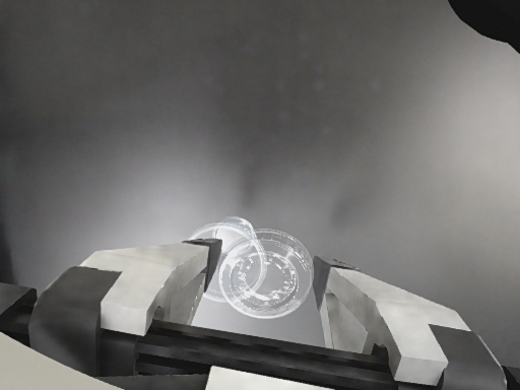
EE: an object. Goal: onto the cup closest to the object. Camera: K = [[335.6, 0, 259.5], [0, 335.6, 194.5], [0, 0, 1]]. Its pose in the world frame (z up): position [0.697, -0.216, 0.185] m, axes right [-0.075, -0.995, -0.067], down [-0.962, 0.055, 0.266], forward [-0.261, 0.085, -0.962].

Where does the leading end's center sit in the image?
(264, 272)
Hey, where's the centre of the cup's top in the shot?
(223, 264)
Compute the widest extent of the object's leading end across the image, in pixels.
97
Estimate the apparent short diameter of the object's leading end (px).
84
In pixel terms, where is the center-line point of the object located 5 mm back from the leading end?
(264, 278)
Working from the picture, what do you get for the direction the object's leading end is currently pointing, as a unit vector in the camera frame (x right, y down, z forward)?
[0.06, -0.34, 0.94]
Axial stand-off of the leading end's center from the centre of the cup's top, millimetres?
2.8 mm
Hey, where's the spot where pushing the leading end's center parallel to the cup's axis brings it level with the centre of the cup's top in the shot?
(265, 270)
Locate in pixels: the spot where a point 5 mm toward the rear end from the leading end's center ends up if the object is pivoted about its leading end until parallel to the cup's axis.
(264, 278)
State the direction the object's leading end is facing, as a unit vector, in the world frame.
[0.08, 0.01, -1.00]
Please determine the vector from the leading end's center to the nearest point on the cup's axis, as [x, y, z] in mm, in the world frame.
[3.7, 20.6, 0.0]
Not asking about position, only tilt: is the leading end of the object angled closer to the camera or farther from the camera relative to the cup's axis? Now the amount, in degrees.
4° closer
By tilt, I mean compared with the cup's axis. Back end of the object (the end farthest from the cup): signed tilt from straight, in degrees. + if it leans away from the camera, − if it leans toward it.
4°
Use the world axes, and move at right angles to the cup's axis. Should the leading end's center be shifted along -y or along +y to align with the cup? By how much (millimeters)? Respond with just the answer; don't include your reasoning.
20.6 mm +y
